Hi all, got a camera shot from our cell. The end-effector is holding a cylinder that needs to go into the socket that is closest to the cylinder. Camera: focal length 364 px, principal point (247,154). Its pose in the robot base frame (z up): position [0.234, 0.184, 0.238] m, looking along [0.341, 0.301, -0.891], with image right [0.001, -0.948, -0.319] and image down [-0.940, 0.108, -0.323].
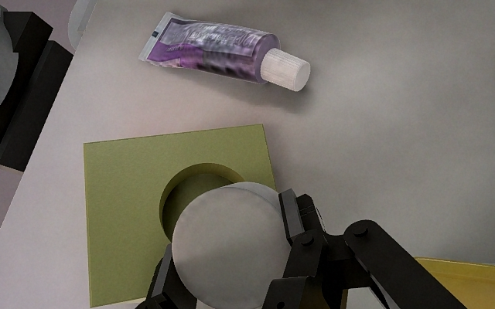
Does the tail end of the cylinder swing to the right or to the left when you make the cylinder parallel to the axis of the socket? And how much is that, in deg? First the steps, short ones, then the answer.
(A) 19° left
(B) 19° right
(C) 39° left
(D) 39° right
Leading end at (247,232)
30 mm back along its center line: (233,246)
If it were straight, that would be at (257,223)
The difference has a component of 22.1 px to the left
At about 2.2 px/mm, that's 22.1 / 2.2 = 10.0 mm
Its tail end leans asin(10.0 / 30) = 19° that way, so its leading end points to the right
Final answer: B
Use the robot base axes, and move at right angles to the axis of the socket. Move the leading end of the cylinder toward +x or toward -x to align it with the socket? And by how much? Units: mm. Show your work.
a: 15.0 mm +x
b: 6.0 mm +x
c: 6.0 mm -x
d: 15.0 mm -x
Move to the right ≈ -20.8 mm, along [0.00, -0.89, -0.45]
Move toward the bottom of the picture ≈ -15.0 mm, along [-1.00, 0.00, 0.00]
x: -20.8 × 0.0 + -15.0 × -1.0 = 15.0 mm
Final answer: a
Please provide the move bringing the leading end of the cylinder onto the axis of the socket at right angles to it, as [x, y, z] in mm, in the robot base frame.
[15.0, 18.6, 9.4]
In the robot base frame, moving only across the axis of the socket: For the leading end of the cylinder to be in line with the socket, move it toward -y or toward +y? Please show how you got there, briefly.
Move to the right ≈ -20.8 mm, along [0.00, -0.89, -0.45]
Move toward the bottom of the picture ≈ -15.0 mm, along [-1.00, 0.00, 0.00]
y: -20.8 × -0.89 + -15.0 × 0.0 = 18.5 mm
Final answer: +y
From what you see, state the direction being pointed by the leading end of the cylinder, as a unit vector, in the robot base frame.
[0.32, 0.10, -0.94]
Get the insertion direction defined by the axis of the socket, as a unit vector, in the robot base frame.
[0.00, 0.45, -0.89]
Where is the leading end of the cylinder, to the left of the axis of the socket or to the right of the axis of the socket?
right
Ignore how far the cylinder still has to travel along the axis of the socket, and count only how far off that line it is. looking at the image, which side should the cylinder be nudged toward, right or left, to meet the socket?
left
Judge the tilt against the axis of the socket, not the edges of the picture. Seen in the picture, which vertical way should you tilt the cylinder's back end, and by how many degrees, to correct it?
Up, 19°
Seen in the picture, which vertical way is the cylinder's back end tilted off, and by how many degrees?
Down, 19°
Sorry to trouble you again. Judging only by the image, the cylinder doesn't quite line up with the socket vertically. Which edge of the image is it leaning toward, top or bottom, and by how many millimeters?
Bottom, 15.0 mm
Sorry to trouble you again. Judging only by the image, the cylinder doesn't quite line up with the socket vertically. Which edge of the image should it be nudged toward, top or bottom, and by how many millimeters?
Top, 15.0 mm
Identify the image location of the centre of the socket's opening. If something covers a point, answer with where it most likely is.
(208,208)
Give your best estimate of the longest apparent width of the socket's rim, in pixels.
97
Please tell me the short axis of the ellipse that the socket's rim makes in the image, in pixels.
95
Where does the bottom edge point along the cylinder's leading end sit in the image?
(251,283)
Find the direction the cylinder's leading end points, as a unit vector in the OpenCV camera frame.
[0.21, 0.01, 0.98]
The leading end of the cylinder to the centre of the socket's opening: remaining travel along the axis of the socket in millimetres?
Can't tell exactly when looking along the axis: about 0 to 18 mm. A side view would settle it.
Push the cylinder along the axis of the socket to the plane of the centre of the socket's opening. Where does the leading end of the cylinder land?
(244,235)
